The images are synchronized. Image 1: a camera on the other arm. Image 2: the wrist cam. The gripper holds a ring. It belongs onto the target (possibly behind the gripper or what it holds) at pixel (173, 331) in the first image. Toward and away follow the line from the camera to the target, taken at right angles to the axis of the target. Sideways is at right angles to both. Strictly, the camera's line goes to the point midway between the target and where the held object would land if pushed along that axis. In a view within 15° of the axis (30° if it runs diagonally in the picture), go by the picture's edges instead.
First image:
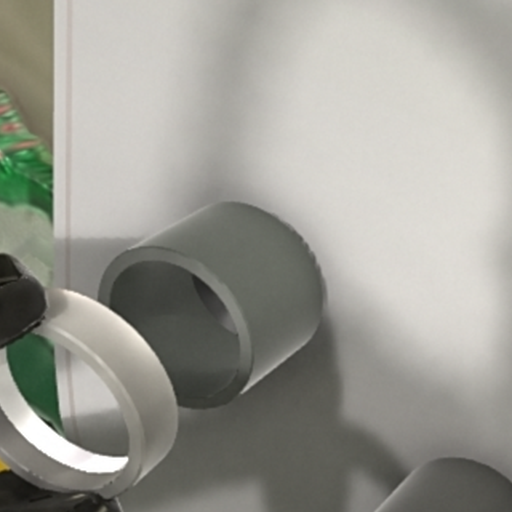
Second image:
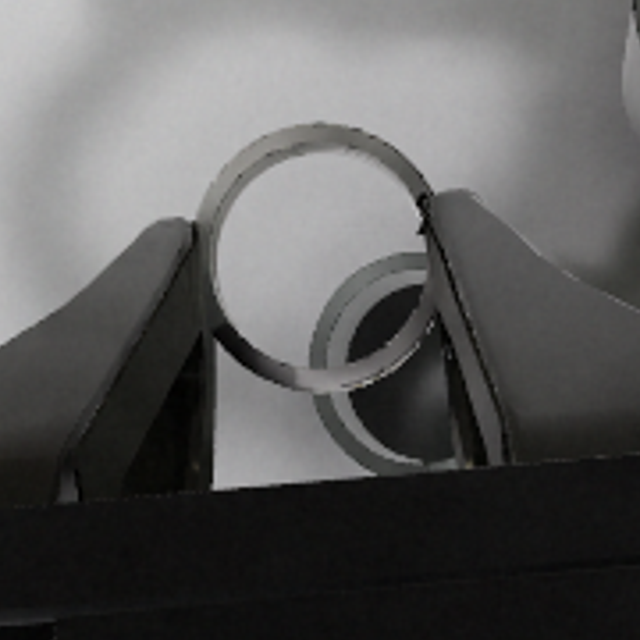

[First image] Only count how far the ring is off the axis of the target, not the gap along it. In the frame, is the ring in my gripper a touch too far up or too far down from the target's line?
up
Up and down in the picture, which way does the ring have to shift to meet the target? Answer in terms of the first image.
Down
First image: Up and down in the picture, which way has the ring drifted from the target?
Up
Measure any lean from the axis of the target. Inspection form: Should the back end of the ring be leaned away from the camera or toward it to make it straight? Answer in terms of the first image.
The back end should be leaned 2° toward the camera.
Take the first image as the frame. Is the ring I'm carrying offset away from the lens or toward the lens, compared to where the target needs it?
It's offset toward the lens.
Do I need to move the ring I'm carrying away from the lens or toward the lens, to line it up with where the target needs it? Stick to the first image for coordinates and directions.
I need to move it away from the lens.
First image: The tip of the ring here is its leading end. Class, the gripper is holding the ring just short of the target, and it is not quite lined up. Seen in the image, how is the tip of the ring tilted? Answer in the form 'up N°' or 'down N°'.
up 3°
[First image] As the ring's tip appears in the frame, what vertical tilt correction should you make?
Tip tilted down
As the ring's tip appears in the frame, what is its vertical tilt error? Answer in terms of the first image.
Tip tilted up
